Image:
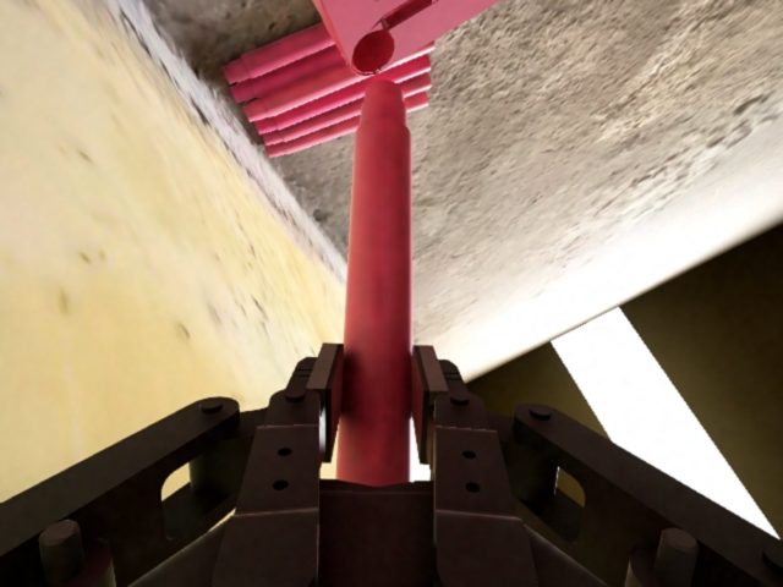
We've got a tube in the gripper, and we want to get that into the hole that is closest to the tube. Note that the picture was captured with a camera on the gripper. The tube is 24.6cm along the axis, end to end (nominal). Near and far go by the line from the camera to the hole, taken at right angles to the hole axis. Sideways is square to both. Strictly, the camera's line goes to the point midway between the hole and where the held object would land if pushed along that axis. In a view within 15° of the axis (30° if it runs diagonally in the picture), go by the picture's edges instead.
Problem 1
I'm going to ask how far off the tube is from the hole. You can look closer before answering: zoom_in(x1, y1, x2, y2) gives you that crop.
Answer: zoom_in(300, 0, 550, 250)
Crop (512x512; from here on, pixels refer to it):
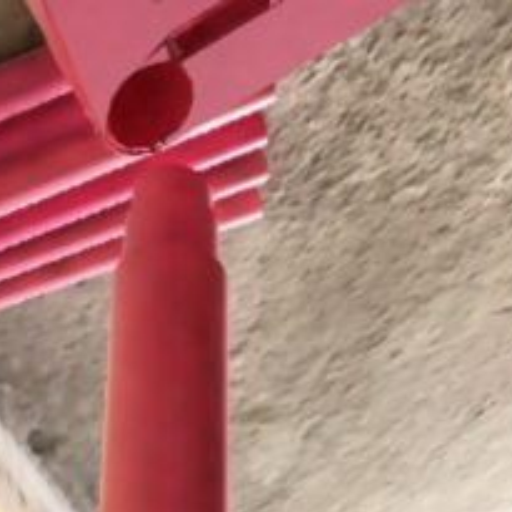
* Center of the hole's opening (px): (150, 107)
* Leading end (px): (172, 196)
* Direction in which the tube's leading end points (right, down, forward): [0.01, -0.92, 0.39]
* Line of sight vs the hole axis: 45°
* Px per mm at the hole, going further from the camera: 3.5
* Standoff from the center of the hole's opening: 21.2 mm
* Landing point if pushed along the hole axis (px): (134, 133)
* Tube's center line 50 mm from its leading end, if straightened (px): (273, 366)
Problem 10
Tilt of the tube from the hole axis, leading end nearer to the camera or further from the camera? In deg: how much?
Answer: Further, 11°
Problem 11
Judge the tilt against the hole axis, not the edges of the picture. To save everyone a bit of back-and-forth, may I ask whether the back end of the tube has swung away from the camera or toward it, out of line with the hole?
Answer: Toward
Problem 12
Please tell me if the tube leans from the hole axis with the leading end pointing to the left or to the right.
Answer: Right
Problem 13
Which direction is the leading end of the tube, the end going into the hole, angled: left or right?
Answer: right
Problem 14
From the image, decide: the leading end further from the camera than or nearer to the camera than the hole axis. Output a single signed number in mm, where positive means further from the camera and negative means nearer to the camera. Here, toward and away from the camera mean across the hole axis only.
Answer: 3.2
